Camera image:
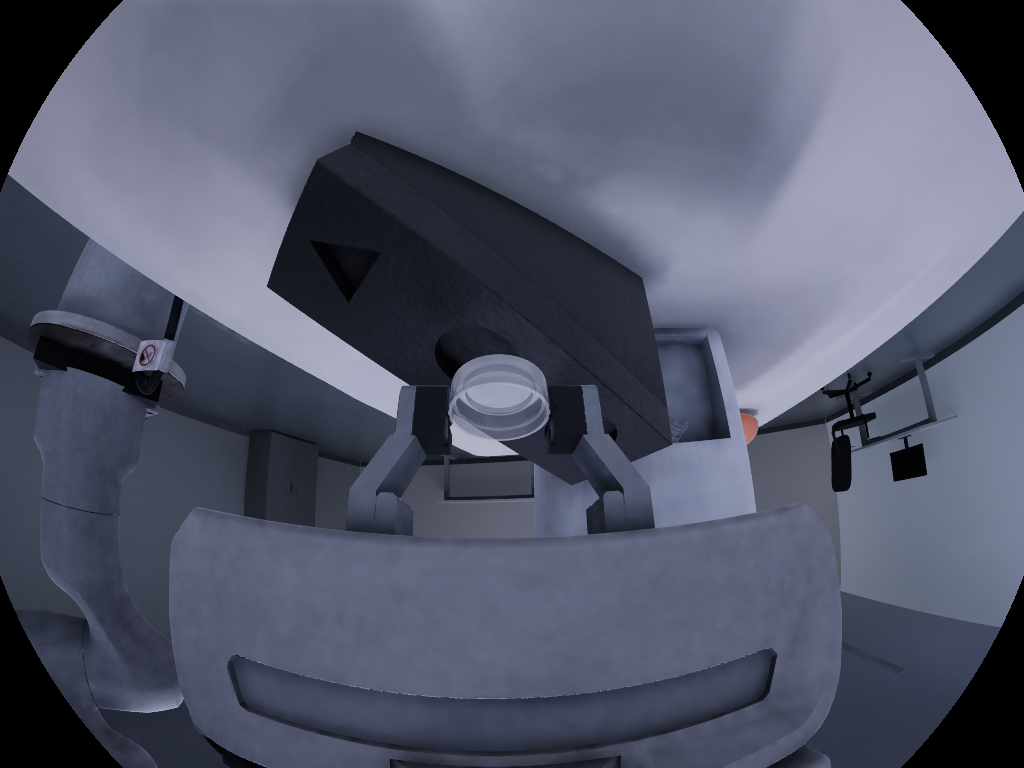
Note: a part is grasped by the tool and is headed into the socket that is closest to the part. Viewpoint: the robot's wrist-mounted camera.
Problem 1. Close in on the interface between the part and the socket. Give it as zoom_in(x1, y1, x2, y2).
zoom_in(360, 230, 620, 490)
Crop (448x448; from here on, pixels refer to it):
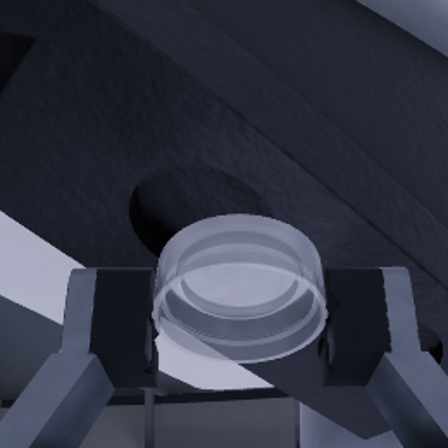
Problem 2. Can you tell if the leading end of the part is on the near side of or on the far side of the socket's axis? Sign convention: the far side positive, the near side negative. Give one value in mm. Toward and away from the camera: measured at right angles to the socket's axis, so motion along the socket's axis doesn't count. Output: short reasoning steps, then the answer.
Leading end at (239, 268), socket at (200, 224)
Gap along the axis ≈ 15.7 mm
Pushed straight in, it lands at (252, 213)
Its miss has a component of 23.8 px to the near side
Scale that way ≈ 3.37 px/mm
Offset = 23.8 / 3.37 = 7.1 mm
=> -7.1
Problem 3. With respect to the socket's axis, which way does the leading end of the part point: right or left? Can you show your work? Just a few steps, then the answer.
Leading end at (239, 268)
10 mm back along its center line: (239, 310)
If it were straight, that would be at (230, 307)
The difference has a component of 9.9 px right
At about 5.46 px/mm, that's 9.9 / 5.46 = 1.8 mm
Its back end leans asin(1.8 / 10) = 10° that way, so its leading end points left
=> Left
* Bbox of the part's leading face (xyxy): [158, 211, 320, 314]
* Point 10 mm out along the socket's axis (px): (190, 257)
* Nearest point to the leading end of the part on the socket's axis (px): (184, 277)
